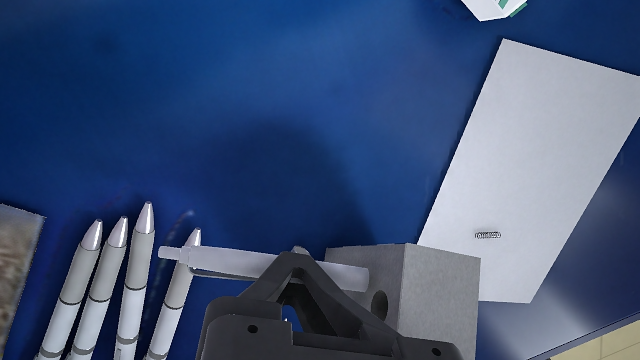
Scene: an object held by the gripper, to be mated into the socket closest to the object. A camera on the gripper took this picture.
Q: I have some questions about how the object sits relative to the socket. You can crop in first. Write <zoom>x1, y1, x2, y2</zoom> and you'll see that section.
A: <zoom>290, 220, 430, 360</zoom>
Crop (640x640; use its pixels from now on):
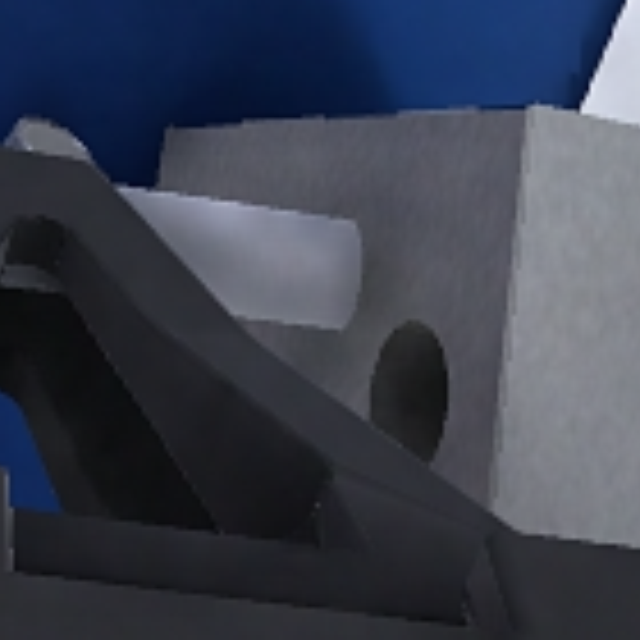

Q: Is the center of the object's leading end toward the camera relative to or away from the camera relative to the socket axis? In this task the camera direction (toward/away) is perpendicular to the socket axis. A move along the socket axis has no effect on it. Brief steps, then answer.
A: Leading end at (344, 274), socket at (407, 399)
Gap along the axis ≈ 1.9 mm
Pushed straight in, it lands at (360, 277)
Its miss has a component of 61.2 px away from the camera
Scale that way ≈ 4.9 px/mm
Offset = 61.2 / 4.9 = 12.5 mm
So: away

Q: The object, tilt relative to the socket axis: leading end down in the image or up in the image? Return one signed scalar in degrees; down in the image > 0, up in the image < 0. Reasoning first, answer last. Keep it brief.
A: Leading end at (344, 274)
10 mm back along its center line: (253, 262)
If it were straight, that would be at (259, 260)
The difference has a component of 2.4 px down in the image
At about 9.81 px/mm, that's 2.4 / 9.81 = 0.2 mm
Its back end leans asin(0.2 / 10) = 1° that way, so its leading end points up in the image
So: -1

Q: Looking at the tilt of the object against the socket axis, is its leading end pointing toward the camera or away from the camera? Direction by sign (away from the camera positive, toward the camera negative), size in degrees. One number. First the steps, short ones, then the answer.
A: If it were straight, the object would be seen about 62° from end-on
It's seen about 71° from end-on
Its back end leans 71 - 62 = 9° away from the camera, so its leading end points toward the camera
So: -9
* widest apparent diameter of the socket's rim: 160 px
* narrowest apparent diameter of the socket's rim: 80 px
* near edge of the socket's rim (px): (448, 408)
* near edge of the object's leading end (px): (361, 276)
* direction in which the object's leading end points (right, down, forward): [0.97, 0.17, 0.19]
